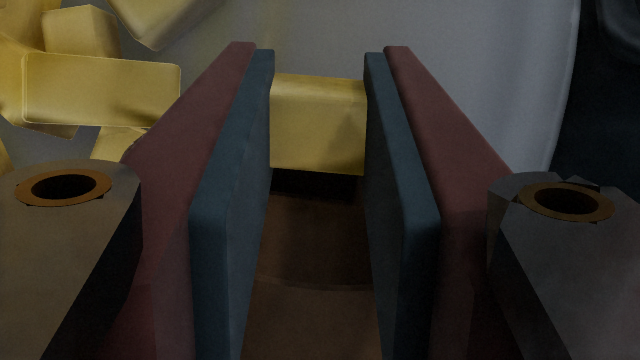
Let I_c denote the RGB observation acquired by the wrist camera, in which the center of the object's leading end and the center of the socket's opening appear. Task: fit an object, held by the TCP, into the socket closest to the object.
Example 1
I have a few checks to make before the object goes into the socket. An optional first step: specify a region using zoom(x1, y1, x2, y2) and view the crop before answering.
zoom(210, 40, 470, 300)
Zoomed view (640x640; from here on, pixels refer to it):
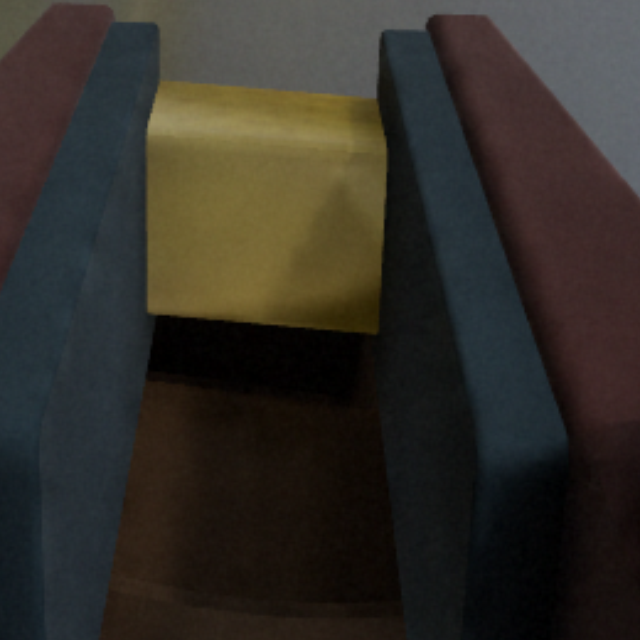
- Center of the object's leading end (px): [245, 289]
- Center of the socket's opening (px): [228, 341]
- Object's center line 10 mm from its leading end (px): [255, 140]
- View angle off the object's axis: 69 degrees
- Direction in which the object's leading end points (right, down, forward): [-0.07, 0.92, 0.39]
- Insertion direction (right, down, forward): [-0.17, 0.88, 0.45]
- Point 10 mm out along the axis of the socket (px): [251, 213]
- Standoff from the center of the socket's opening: 7.8 mm
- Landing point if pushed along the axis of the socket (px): [226, 393]

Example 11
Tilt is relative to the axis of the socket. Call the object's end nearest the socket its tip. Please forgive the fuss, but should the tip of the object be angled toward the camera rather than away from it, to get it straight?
No

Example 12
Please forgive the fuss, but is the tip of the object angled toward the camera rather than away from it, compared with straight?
Yes

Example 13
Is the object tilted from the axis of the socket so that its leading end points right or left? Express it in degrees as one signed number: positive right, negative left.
6

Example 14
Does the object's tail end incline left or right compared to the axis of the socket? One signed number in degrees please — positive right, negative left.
-6

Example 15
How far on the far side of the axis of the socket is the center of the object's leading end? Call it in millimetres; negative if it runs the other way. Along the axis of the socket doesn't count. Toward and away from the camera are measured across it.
-7.6

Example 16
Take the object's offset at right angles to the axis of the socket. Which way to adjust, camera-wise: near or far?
Far.

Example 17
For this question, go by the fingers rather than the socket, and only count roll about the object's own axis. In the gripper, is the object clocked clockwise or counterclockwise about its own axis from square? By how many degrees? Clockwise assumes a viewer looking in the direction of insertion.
4 degrees clockwise

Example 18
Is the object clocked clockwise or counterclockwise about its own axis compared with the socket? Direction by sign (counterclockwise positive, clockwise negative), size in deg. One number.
-6

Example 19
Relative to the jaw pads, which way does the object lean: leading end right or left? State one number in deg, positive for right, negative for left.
-2

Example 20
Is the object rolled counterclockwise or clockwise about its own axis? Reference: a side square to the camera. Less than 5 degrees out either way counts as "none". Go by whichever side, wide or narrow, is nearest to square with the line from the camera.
none
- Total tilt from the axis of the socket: 7 degrees
